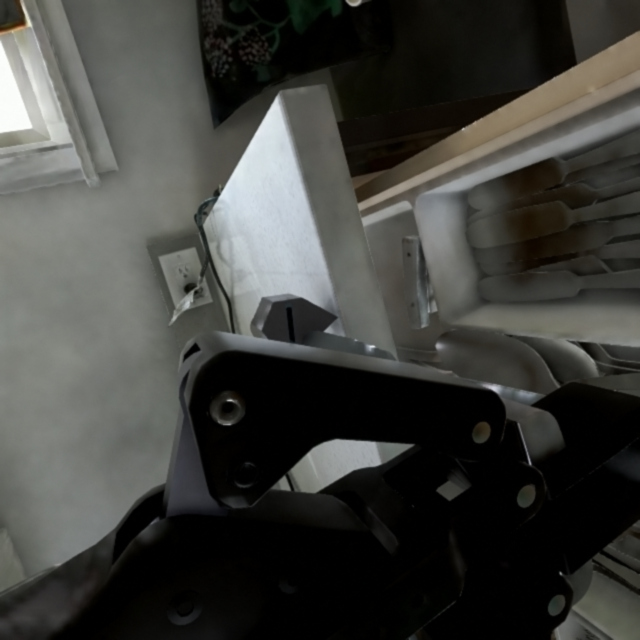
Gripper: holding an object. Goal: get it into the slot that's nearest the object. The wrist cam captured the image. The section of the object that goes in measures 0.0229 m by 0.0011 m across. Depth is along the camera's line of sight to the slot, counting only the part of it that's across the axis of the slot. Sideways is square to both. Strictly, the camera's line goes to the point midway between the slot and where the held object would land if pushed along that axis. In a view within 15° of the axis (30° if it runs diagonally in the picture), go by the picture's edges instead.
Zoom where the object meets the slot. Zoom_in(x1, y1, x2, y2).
zoom_in(220, 290, 350, 420)
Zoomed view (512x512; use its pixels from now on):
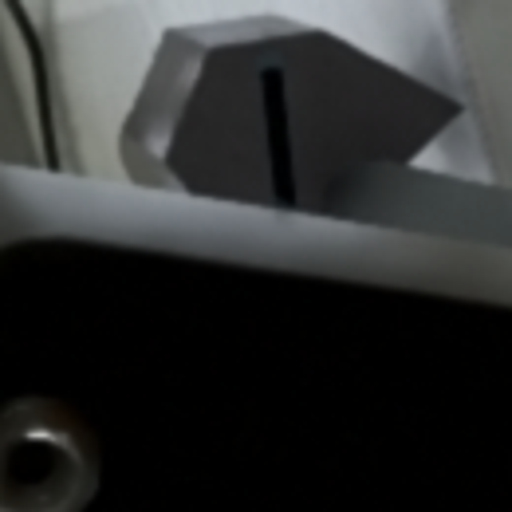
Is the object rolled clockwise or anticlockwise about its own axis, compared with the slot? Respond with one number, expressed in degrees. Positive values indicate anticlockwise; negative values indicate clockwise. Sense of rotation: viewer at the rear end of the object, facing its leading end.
-11
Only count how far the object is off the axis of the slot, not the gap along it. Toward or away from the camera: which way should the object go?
Toward the camera
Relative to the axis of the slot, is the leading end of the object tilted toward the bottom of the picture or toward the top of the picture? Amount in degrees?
Down, 6°
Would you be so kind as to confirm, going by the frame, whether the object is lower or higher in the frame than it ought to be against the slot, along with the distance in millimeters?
Lower, 7.6 mm
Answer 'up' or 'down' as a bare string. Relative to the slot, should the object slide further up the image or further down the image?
up
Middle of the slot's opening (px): (278, 140)
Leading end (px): (320, 215)
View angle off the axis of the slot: 21°
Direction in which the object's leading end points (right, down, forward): [-0.46, -0.09, 0.88]
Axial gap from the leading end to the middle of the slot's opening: 15.5 mm
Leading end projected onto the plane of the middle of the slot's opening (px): (290, 196)
